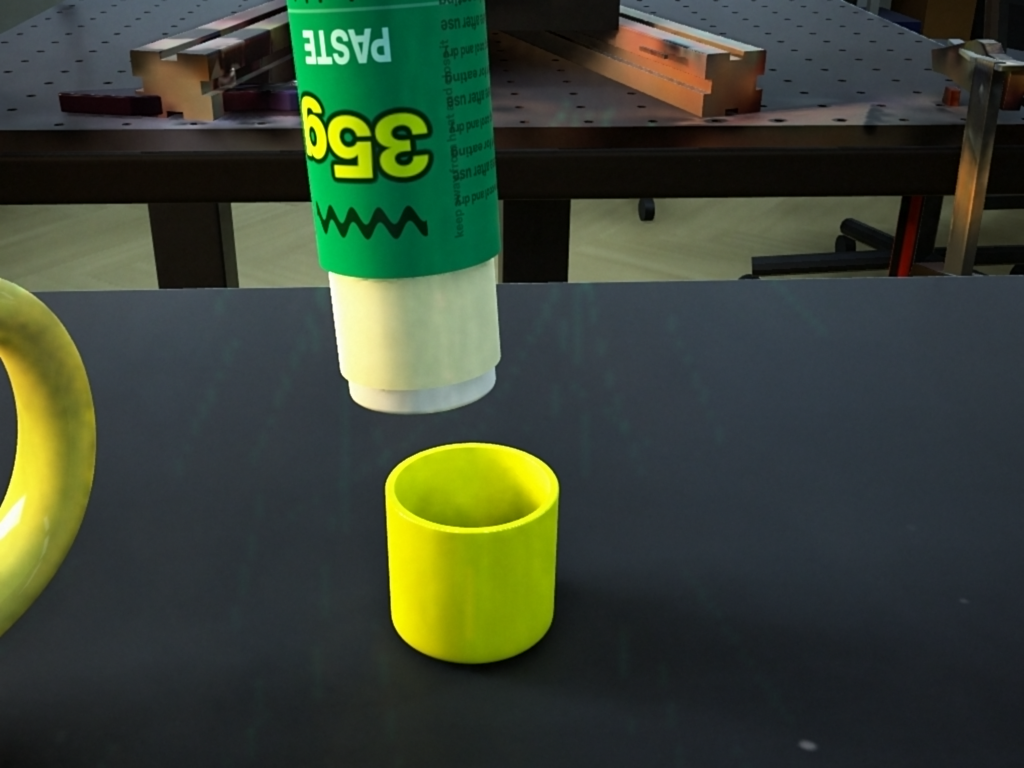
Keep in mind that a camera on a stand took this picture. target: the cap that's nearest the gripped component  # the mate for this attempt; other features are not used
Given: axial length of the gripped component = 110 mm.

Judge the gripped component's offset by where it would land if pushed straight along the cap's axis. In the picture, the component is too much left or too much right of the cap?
Too much left
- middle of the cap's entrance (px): (472, 485)
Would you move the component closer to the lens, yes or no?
Yes
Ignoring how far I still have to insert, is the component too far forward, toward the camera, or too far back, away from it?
It's too far back.
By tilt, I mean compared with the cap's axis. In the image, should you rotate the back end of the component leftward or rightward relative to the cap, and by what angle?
Rightward, 4°
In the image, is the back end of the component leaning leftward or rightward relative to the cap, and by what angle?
Leftward, 4°
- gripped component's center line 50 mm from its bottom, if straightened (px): (416, 92)
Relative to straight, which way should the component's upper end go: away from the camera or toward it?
Its upper end should go toward the camera.
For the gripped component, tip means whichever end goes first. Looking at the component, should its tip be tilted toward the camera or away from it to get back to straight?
away
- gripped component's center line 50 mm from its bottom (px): (394, 88)
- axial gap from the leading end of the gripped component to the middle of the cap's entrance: 18.7 mm
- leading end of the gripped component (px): (423, 388)
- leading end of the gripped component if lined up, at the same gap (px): (471, 390)
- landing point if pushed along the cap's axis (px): (425, 482)
